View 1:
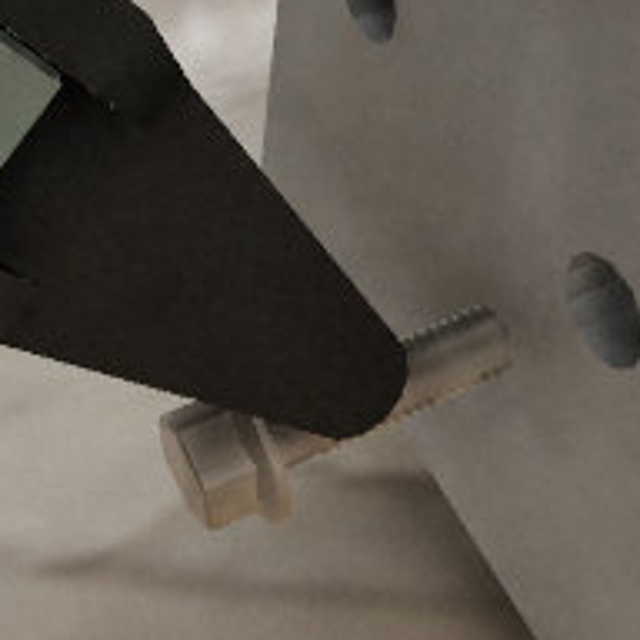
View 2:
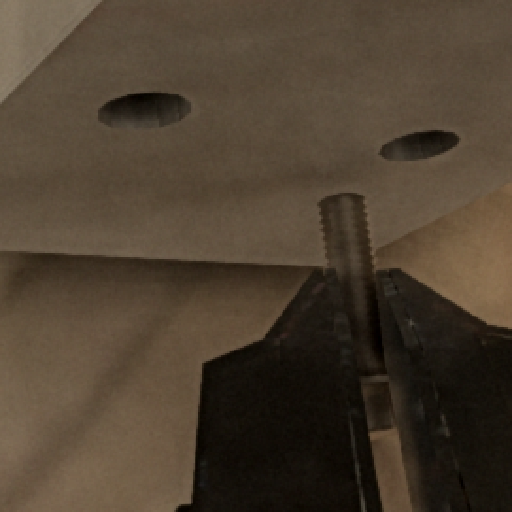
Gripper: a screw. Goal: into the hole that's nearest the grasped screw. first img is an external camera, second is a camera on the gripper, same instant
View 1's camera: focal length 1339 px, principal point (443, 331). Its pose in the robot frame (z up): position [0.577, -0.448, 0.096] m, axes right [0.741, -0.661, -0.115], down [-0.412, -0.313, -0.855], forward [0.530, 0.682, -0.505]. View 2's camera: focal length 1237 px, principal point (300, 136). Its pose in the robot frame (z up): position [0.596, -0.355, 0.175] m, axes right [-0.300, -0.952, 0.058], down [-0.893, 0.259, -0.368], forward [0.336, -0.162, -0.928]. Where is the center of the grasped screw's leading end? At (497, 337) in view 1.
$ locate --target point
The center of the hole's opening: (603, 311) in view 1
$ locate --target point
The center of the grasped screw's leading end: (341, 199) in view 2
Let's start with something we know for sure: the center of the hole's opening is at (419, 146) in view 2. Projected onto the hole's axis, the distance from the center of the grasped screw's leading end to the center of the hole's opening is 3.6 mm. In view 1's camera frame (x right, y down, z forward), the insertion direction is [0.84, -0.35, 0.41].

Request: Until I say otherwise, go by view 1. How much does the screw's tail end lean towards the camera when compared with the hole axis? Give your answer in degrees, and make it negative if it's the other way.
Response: -1

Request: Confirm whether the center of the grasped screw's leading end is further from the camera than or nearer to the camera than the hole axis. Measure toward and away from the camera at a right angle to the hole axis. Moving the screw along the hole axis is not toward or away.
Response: further

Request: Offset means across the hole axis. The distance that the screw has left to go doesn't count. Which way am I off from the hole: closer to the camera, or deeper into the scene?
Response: Deeper into the scene.
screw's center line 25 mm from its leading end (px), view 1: (201, 464)
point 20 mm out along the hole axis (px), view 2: (451, 321)
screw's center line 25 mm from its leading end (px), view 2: (373, 421)
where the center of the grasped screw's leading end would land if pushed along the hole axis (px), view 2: (336, 169)
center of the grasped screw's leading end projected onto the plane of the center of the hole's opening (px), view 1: (536, 320)

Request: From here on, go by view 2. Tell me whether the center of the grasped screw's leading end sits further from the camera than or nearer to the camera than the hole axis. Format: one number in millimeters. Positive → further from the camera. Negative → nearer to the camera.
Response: 3.0

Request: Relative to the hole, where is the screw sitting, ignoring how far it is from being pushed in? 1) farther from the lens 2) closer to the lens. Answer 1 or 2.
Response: 1

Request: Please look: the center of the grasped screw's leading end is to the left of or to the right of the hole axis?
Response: left

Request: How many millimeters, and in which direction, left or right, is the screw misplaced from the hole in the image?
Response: 9.6 mm, left

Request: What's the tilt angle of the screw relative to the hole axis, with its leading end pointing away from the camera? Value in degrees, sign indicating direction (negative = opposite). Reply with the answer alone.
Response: 0
